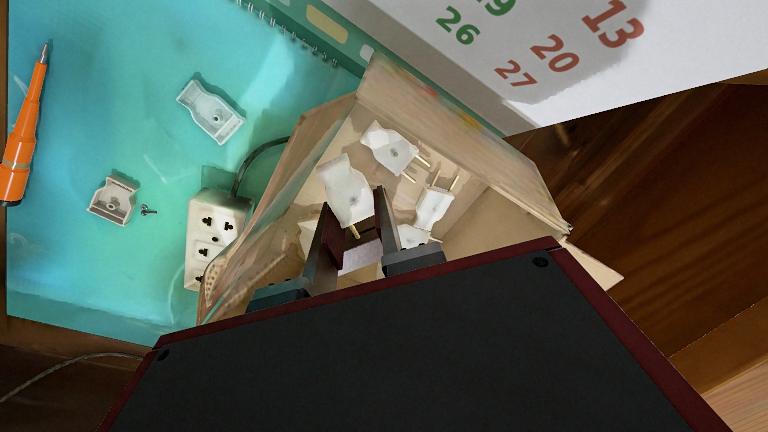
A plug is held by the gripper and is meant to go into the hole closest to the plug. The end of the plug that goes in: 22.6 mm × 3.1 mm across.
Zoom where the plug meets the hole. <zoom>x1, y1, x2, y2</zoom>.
<zoom>270, 130, 410, 270</zoom>
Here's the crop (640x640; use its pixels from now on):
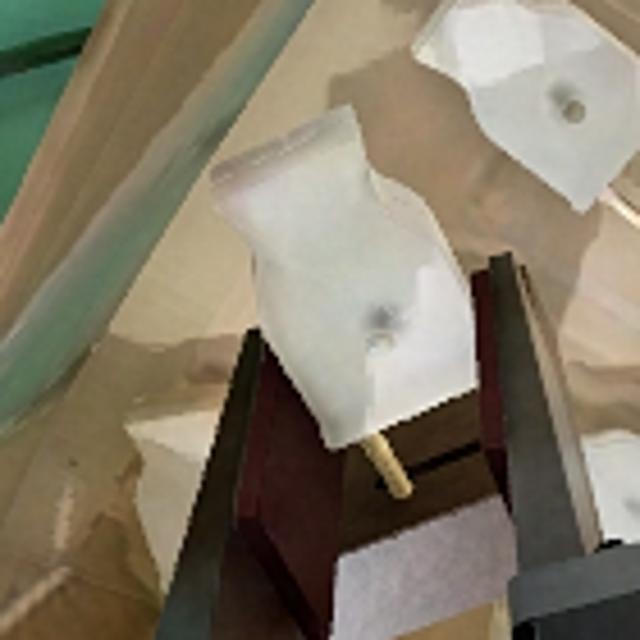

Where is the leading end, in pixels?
(459, 467)

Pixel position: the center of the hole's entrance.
(439, 460)

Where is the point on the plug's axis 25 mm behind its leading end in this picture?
(393, 352)

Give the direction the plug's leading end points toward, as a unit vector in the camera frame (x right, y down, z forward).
[0.35, 0.70, 0.62]

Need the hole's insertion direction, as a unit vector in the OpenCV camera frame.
[0.37, 0.79, 0.49]

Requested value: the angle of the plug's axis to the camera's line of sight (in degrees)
50

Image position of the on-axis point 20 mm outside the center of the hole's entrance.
(387, 362)

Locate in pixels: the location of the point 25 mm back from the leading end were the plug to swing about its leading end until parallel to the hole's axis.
(392, 338)

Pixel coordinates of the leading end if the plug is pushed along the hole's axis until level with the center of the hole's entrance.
(463, 473)

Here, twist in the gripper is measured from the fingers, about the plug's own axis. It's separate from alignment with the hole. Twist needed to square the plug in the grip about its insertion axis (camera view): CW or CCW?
CW

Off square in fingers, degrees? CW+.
-8°

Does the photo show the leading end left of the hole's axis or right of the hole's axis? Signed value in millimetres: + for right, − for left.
2.3

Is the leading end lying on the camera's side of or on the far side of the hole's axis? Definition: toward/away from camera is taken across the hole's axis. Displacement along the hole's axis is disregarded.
camera's side

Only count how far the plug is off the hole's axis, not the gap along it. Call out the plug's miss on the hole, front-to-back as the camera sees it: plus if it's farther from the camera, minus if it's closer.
-6.9 mm

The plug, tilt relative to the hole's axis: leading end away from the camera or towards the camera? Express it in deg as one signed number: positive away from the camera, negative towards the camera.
9

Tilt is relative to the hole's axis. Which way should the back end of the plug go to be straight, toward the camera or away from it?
Away from the camera, by 9°.
